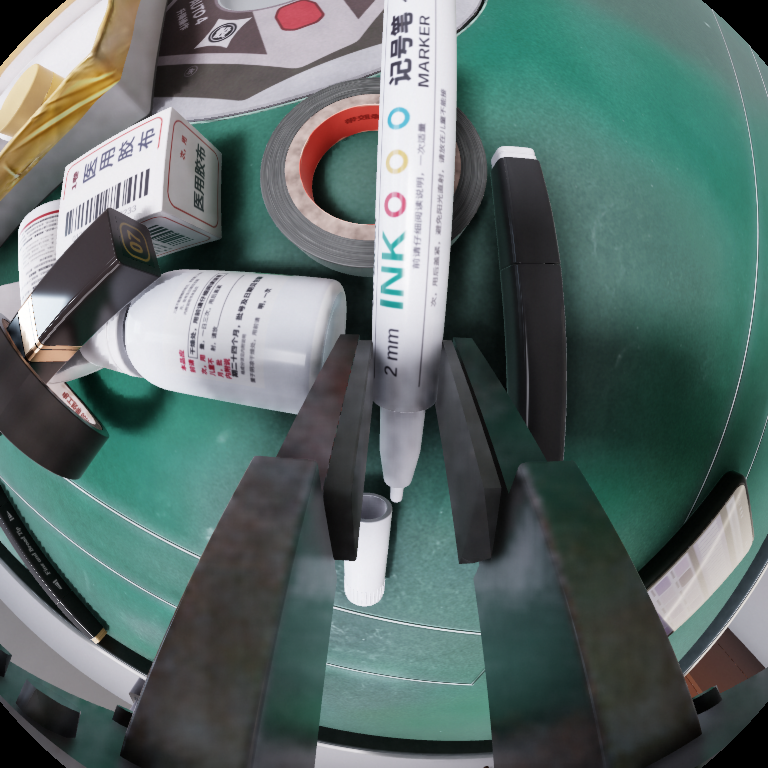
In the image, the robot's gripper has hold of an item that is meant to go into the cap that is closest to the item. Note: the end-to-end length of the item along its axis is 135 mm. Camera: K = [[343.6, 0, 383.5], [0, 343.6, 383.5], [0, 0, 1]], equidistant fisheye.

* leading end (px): x=396, y=501
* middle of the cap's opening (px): x=367, y=506
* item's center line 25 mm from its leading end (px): x=401, y=424
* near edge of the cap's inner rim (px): x=366, y=518
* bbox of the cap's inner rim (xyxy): [348, 495, 386, 518]
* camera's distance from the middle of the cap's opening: 10.3 cm
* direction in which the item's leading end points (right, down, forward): [-0.03, 0.91, 0.42]
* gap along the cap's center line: 6.1 mm
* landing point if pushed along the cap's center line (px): x=394, y=517
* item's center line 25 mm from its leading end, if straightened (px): x=403, y=418
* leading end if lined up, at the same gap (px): x=368, y=490
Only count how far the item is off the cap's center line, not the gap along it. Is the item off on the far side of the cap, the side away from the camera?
No
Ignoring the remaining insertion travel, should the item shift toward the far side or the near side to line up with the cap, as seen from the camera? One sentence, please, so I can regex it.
It should shift toward the far side.
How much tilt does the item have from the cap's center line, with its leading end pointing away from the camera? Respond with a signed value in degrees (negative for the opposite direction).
+7
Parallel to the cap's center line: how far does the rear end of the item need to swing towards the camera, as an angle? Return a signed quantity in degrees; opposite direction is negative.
-7
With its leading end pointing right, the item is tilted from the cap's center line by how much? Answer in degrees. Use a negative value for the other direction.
+1
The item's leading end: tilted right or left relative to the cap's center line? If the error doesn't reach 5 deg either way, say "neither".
neither
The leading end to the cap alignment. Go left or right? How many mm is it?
8.0 mm left
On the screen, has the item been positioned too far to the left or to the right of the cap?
It has been positioned too far to the right.
